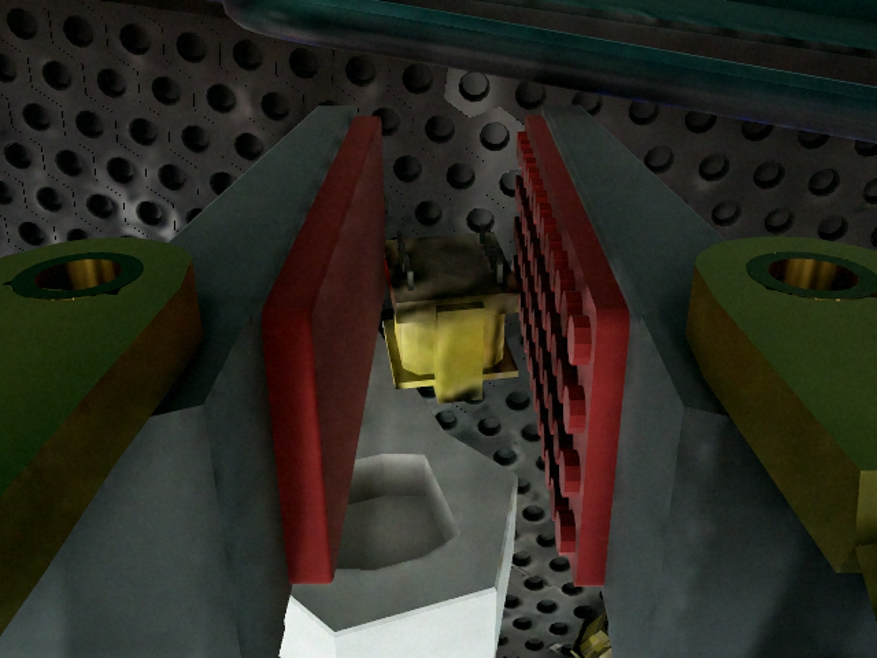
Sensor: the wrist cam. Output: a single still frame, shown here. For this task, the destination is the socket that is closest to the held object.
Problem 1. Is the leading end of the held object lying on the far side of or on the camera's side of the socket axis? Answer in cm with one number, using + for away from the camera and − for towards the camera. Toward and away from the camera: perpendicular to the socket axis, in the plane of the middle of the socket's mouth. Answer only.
-0.56

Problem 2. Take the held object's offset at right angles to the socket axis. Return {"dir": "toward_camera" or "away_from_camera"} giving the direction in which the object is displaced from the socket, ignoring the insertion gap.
{"dir": "toward_camera"}

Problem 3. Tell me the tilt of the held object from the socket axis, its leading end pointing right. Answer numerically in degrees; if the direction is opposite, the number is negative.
0

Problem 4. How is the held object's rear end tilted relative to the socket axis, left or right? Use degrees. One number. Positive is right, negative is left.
0

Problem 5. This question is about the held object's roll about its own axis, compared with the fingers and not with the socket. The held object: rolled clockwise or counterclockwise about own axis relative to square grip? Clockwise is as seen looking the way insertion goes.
counterclockwise

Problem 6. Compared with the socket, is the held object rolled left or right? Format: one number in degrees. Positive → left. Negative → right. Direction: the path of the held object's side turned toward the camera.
9

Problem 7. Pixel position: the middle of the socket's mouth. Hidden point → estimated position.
(378, 507)

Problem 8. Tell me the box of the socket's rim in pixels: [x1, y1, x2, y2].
[304, 453, 457, 569]

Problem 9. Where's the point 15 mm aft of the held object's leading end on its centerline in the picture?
(448, 257)

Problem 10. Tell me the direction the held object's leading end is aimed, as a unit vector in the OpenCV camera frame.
[0.00, 0.83, 0.56]

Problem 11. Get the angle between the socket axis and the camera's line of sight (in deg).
44°

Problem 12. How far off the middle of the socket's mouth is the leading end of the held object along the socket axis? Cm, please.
3.25 cm

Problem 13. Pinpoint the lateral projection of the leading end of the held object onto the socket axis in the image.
(366, 337)

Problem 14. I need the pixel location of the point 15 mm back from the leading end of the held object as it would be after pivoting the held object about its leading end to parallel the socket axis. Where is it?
(447, 258)

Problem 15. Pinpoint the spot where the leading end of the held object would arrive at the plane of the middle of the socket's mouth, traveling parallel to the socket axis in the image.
(448, 531)

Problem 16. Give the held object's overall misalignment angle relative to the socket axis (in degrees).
1°
